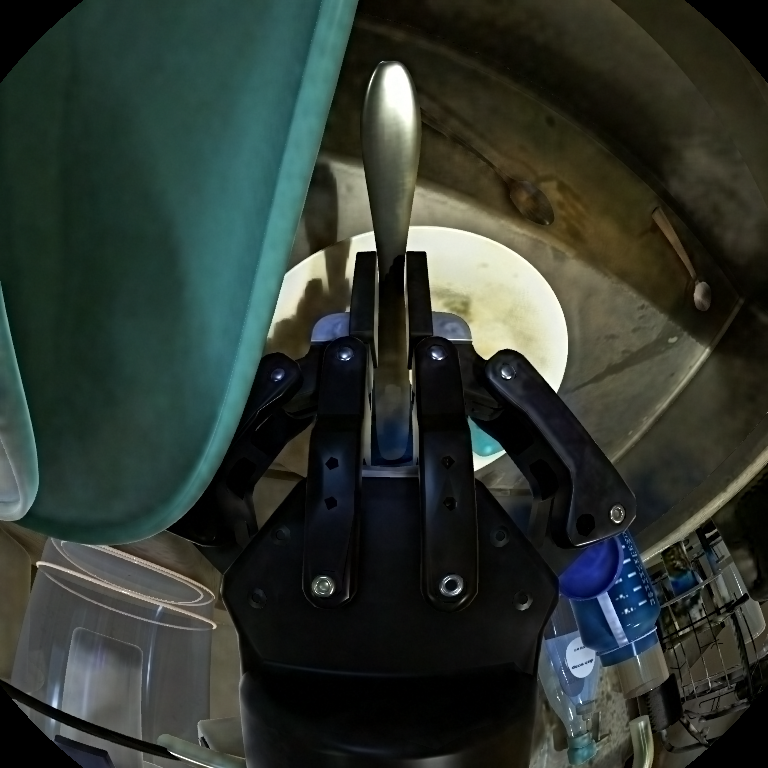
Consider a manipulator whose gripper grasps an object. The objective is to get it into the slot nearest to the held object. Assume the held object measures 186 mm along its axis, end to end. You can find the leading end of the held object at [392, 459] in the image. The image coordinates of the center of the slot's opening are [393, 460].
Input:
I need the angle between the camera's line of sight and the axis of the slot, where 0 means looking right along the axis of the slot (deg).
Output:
35
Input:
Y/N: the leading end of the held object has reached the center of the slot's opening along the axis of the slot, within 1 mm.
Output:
yes
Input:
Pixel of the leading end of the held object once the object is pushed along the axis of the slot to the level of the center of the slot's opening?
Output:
[392, 460]
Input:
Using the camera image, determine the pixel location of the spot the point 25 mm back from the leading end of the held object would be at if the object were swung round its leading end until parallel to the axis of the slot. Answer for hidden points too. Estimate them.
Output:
[392, 430]
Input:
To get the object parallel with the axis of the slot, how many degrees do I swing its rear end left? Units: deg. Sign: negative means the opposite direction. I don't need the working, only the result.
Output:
0
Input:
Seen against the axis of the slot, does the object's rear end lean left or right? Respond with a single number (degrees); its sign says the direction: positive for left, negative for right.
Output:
0
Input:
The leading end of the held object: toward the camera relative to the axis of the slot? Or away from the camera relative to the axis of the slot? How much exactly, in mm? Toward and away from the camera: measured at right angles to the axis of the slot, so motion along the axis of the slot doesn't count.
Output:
0.1 mm toward
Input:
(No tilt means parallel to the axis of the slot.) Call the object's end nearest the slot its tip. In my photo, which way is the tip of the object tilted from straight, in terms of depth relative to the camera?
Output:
Toward the camera
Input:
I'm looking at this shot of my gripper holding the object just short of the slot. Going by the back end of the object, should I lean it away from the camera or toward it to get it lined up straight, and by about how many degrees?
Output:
Toward the camera, 5°
